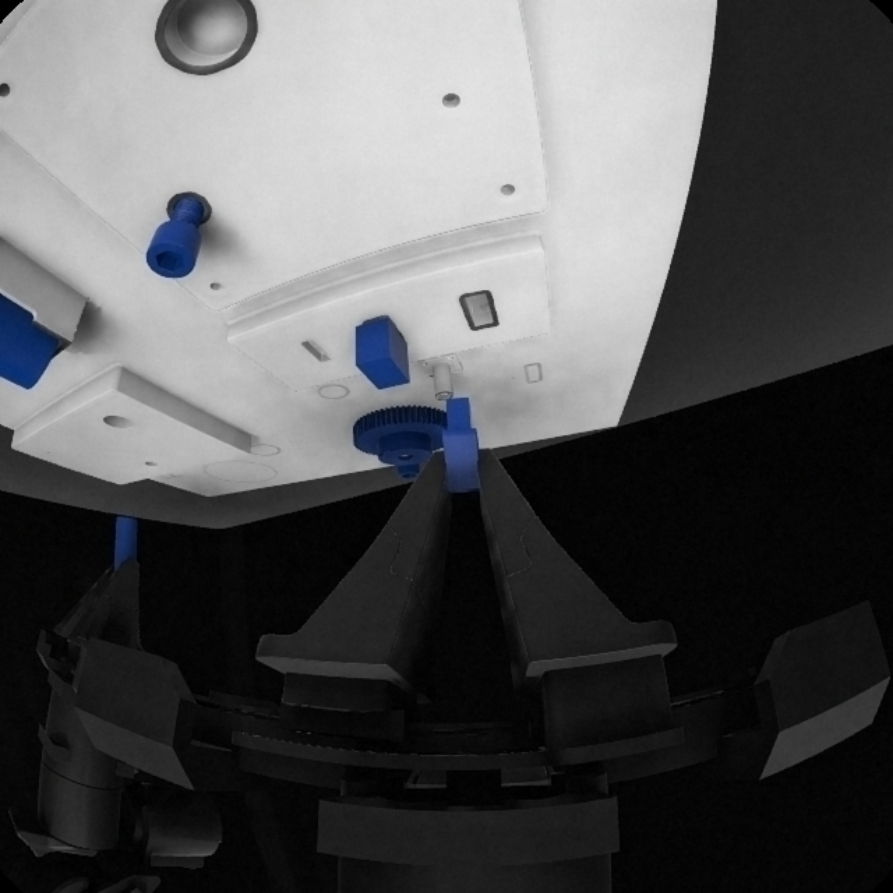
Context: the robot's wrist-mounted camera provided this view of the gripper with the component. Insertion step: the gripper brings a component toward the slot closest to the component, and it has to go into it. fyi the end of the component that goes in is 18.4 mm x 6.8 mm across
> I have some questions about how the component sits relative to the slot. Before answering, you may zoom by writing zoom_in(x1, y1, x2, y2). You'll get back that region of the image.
zoom_in(260, 220, 610, 570)
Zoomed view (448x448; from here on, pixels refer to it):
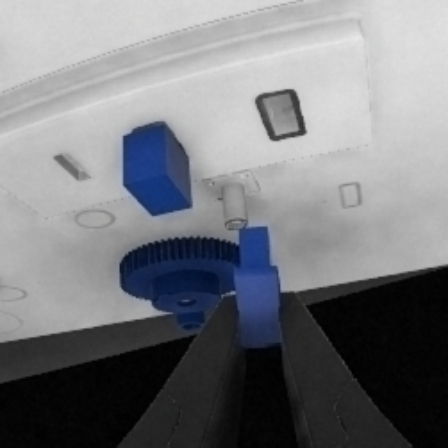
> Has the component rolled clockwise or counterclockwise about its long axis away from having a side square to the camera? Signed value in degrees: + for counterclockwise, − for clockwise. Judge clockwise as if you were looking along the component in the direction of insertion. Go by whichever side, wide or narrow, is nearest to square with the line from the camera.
3
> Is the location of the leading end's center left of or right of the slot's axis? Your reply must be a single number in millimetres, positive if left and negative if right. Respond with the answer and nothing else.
11.5
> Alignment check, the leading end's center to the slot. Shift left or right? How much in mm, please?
Right, 11.5 mm
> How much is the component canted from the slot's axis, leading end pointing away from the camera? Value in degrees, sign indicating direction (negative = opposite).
-7
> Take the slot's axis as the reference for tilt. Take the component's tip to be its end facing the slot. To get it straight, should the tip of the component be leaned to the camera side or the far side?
Lean it 7° to the far side.
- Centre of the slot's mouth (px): (282, 116)
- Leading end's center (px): (255, 238)
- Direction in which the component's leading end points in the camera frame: [-0.06, -0.98, 0.19]
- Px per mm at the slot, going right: 3.6
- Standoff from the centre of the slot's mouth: 35.9 mm
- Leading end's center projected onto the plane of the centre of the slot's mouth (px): (240, 120)
